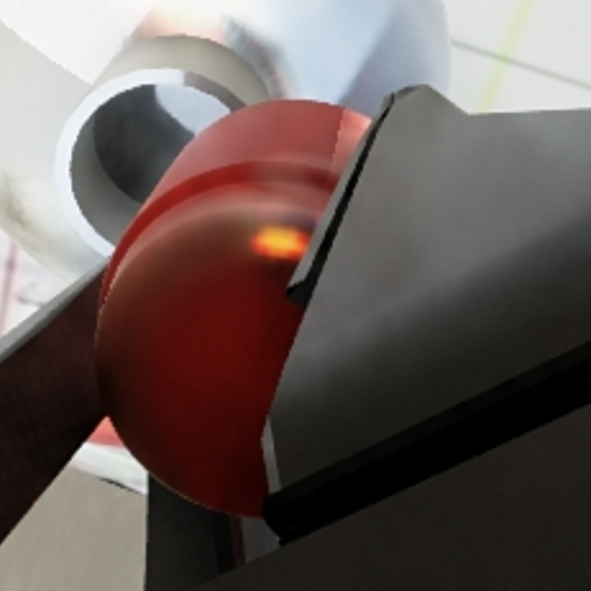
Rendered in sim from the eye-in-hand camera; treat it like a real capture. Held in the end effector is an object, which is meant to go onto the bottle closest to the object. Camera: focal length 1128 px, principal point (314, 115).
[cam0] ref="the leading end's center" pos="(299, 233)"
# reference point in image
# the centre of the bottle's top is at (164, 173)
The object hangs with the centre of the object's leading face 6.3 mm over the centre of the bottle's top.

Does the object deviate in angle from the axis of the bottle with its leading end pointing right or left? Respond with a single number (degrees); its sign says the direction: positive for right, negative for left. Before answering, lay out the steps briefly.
Leading end at (299, 233)
30 mm back along its center line: (259, 380)
If it were straight, that would be at (300, 389)
The difference has a component of 42.3 px left
At about 13.73 px/mm, that's 42.3 / 13.73 = 3.1 mm
Its rear end leans asin(3.1 / 30) = 6° that way, so its leading end points right
Answer: 6
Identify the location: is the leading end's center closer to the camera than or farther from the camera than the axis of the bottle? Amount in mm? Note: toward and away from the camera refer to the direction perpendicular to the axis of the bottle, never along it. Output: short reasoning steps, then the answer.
Leading end at (299, 233), bottle at (164, 173)
Gap along the axis ≈ 6.3 mm
Pushed straight on, it lands at (299, 210)
Its miss has a component of 15.2 px farther from the camera
Scale that way ≈ 9.13 px/mm
Offset = 15.2 / 9.13 = 1.7 mm
Answer: farther, 1.7 mm
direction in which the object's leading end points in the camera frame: [0.09, -0.26, 0.96]
